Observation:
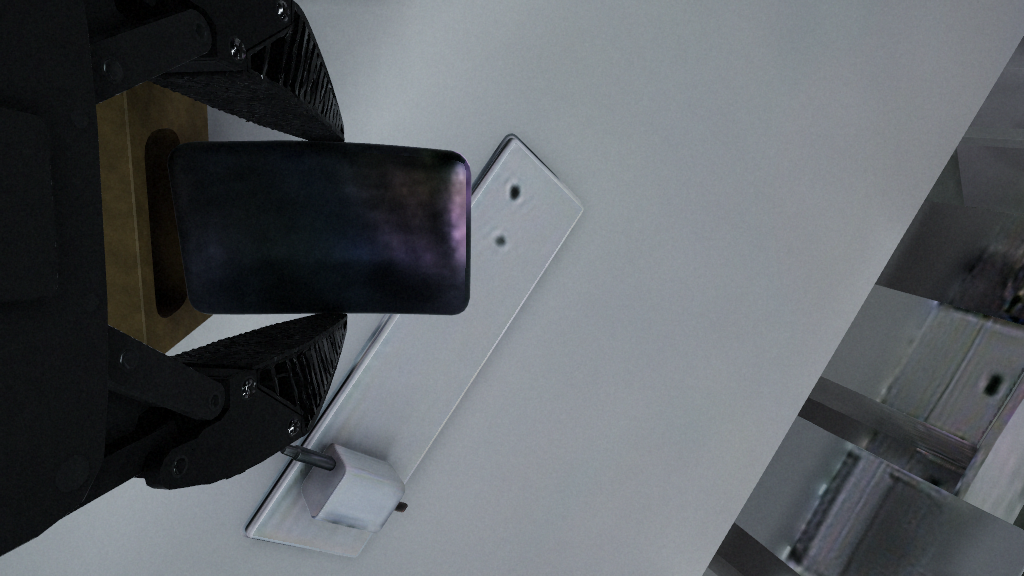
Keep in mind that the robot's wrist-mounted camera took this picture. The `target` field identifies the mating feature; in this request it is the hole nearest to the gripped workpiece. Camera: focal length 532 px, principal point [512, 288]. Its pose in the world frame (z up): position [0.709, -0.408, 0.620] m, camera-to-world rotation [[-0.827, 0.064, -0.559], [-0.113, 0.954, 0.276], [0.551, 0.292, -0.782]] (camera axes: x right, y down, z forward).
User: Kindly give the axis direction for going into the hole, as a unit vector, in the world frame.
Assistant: [0.89, 0.00, -0.45]
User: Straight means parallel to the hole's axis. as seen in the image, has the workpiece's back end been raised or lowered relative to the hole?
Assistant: it's been raised.
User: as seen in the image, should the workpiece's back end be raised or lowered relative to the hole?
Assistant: it should be lowered.
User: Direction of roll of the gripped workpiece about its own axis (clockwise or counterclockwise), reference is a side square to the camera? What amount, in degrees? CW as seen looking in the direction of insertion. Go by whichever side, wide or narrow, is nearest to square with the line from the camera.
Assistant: counterclockwise, 10°
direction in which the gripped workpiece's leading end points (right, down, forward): [-1.00, -0.02, -0.07]
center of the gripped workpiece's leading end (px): [182, 227]
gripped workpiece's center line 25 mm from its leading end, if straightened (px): [255, 233]
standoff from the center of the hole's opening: 4.5 mm
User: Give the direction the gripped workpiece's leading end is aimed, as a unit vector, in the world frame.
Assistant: [0.86, 0.08, -0.50]
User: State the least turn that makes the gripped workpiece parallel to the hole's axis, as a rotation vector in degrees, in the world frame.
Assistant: [-2, -3, -4]
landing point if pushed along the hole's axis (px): [168, 226]
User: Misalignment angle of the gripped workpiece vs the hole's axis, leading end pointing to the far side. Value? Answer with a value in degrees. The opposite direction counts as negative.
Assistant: 4
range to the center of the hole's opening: 23.0 cm
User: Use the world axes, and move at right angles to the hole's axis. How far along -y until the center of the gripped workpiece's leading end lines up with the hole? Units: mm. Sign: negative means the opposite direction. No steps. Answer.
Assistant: 0.3
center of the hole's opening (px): [168, 225]
